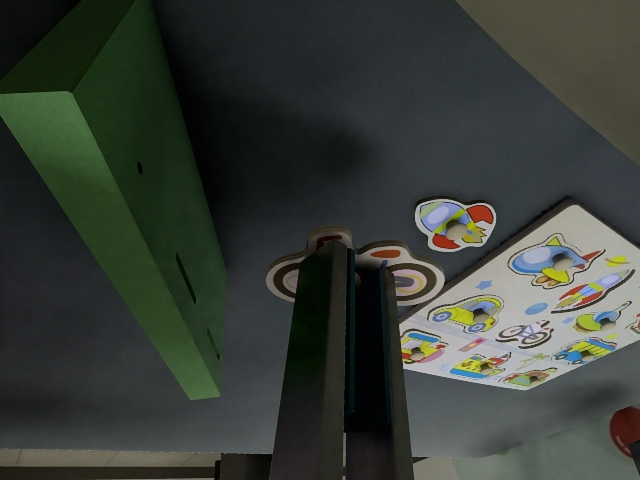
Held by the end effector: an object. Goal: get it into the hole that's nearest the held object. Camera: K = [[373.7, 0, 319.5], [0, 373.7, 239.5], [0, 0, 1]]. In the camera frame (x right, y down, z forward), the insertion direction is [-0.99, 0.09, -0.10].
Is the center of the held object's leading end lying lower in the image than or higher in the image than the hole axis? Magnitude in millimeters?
Lower, 2.4 mm
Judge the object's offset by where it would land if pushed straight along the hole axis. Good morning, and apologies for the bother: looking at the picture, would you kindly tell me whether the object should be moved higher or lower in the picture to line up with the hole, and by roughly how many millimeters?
Higher, by 2.4 mm
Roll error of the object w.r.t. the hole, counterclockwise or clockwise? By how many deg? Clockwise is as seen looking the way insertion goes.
Counterclockwise, 1°
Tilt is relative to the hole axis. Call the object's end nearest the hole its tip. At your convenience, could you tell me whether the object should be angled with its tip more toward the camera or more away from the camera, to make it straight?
Toward
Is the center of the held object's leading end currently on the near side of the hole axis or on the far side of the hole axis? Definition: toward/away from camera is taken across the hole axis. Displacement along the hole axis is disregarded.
Far side
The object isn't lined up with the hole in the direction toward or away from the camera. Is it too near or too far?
Too far
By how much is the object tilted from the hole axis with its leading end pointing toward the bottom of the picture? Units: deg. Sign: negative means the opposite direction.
-8
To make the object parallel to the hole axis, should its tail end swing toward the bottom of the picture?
No
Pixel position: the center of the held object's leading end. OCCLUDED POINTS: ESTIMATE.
(266, 278)
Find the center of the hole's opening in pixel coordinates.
(186, 280)
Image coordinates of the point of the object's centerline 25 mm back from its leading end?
(328, 281)
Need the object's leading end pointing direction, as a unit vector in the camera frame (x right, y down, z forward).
[-1.00, -0.04, -0.01]
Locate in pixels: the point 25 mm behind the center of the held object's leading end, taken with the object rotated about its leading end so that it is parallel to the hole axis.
(327, 272)
